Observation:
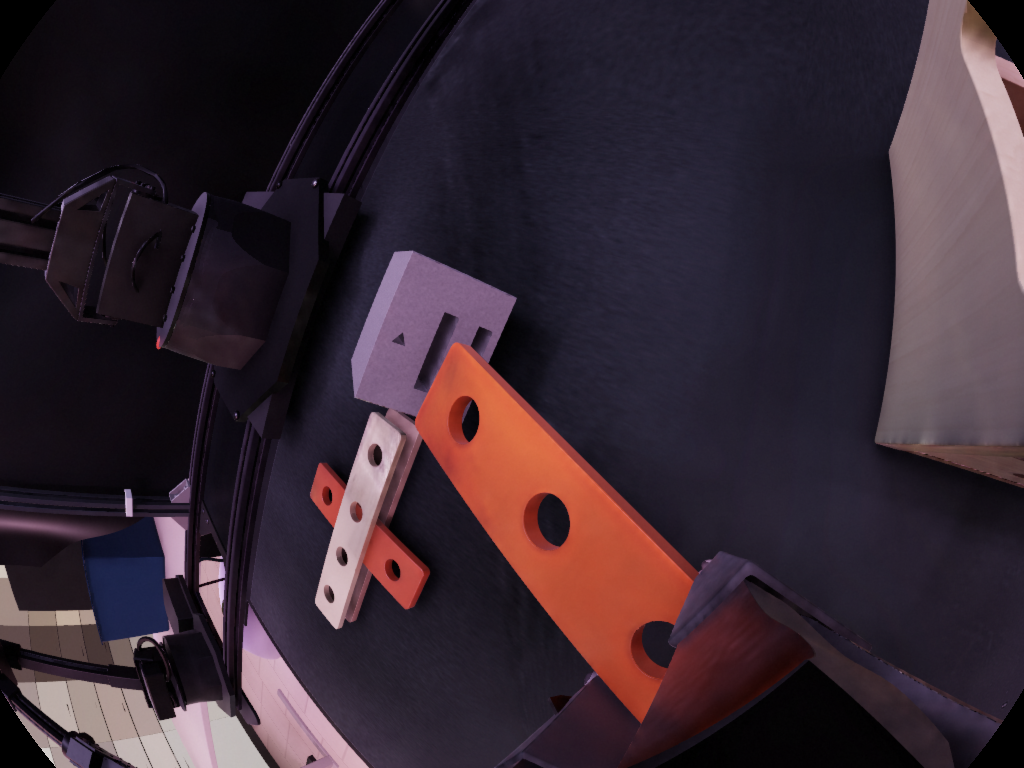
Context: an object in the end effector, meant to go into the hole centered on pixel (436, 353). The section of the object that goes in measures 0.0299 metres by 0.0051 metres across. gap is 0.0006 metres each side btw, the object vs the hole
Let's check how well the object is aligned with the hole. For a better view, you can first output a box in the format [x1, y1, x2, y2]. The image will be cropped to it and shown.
[270, 248, 790, 768]
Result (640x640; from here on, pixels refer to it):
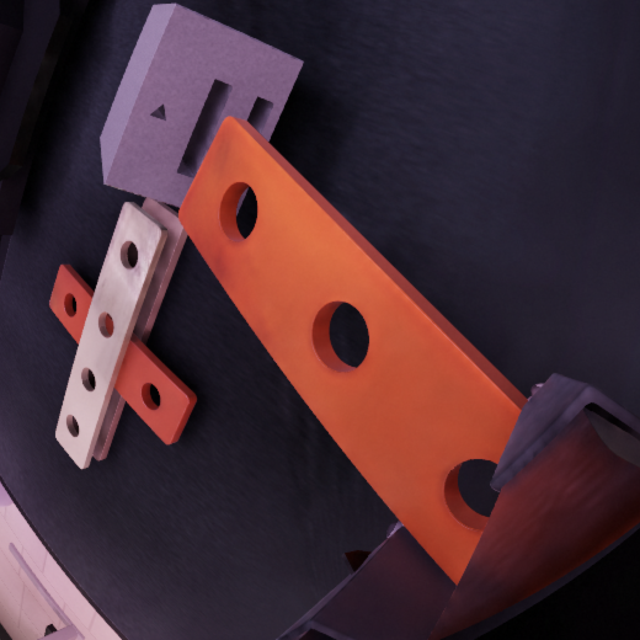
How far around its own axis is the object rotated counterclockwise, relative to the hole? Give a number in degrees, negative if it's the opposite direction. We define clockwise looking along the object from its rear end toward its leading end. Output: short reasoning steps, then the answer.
Across its leading end, its midline runs from (184, 216) to (235, 115)
Matched to the hole, that would run from (183, 216) to (236, 115)
So it's rolled about 2° counterclockwise
So: 2
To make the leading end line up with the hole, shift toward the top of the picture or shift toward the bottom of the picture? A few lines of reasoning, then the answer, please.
Leading end at (208, 167), hole at (204, 129)
Gap along the axis ≈ 34.3 mm
Pushed straight in, it lands at (183, 133)
Its miss has a component of 2.0 px toward the bottom of the picture
Scale that way ≈ 3.2 px/mm
Offset = 2.0 / 3.2 = 0.6 mm
So: up
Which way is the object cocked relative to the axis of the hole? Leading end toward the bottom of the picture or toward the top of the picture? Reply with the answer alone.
up
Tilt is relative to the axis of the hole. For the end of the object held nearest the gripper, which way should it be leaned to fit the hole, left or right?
left
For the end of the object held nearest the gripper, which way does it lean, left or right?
right
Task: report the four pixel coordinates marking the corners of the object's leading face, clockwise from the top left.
(226, 112), (243, 117), (192, 217), (175, 215)
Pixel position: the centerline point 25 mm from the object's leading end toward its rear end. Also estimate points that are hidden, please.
(261, 234)
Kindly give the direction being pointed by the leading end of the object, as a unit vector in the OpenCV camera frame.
[-0.55, -0.55, 0.63]
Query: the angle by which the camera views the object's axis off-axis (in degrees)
44
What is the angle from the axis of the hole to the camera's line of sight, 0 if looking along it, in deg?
18
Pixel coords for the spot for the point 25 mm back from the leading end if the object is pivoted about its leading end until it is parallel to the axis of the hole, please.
(237, 206)
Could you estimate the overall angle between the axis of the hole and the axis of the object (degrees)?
22
